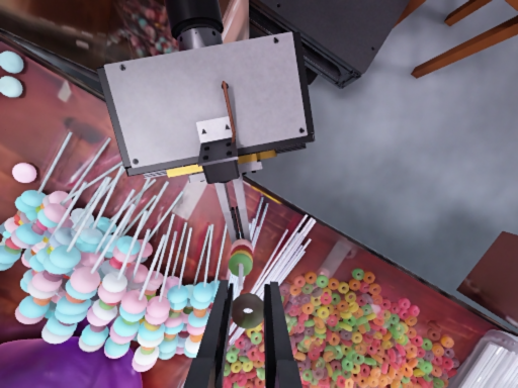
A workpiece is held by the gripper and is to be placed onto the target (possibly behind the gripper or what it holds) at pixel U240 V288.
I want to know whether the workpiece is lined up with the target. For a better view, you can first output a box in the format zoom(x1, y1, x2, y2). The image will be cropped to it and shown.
zoom(180, 250, 290, 360)
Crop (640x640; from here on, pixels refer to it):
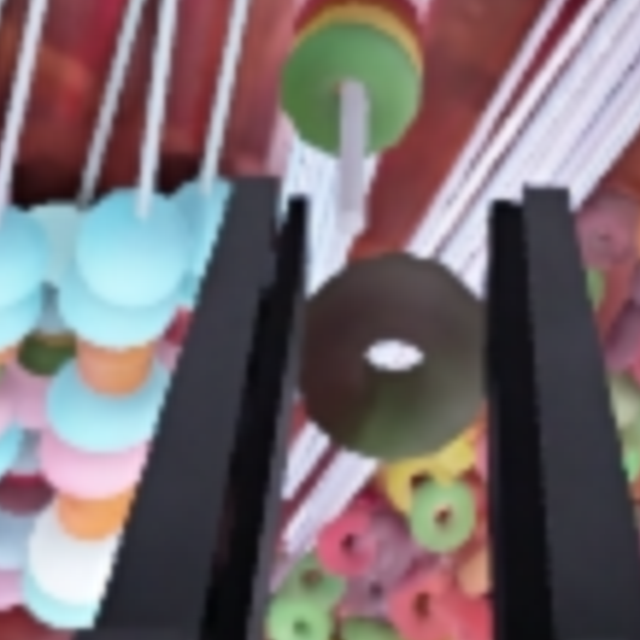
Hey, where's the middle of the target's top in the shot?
(351, 224)
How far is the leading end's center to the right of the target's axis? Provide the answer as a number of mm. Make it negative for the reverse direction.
4.2
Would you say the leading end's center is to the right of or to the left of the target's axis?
Right
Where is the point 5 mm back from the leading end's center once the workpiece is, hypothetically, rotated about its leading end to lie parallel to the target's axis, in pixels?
(397, 362)
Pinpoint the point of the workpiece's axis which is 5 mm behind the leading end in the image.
(393, 364)
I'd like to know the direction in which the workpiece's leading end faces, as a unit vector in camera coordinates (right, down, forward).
[-0.01, -0.18, 0.98]
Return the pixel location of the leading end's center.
(395, 328)
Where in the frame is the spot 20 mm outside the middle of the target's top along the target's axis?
(349, 339)
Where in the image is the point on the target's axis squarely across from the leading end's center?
(349, 356)
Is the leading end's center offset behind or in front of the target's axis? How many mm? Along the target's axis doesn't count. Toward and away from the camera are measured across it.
2.6 mm in front
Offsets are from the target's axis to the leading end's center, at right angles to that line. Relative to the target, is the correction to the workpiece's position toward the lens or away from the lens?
Away from the lens
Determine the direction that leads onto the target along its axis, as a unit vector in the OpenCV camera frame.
[-0.07, -0.16, 0.99]
